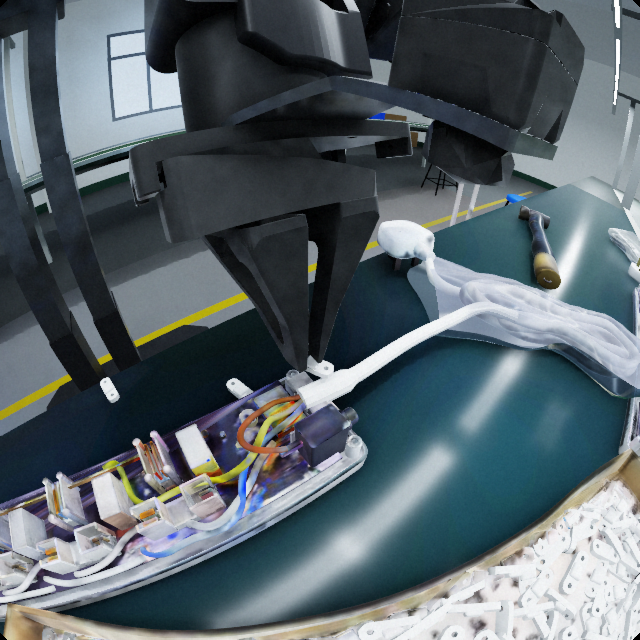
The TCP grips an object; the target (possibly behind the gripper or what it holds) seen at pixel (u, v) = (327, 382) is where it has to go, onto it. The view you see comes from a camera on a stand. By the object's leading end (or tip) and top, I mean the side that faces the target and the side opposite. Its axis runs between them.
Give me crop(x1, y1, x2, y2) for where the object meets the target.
crop(250, 310, 370, 430)
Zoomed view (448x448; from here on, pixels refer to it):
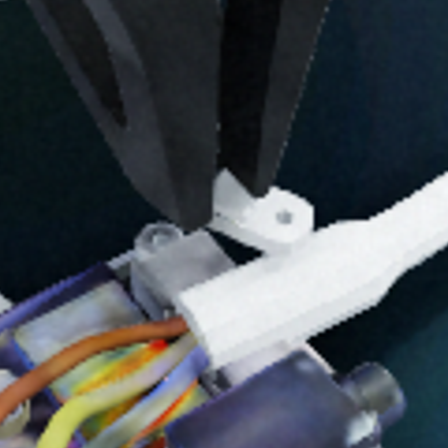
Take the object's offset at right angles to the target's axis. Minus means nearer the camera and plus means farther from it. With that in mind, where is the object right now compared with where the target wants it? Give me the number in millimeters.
+8 mm
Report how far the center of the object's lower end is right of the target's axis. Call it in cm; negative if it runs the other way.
-0.7
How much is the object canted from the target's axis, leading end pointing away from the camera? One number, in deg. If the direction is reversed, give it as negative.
2
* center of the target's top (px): [287, 269]
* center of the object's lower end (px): [234, 211]
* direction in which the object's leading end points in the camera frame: [-0.04, 0.75, 0.66]
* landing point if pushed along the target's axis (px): [234, 220]
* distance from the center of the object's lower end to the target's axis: 1.1 cm
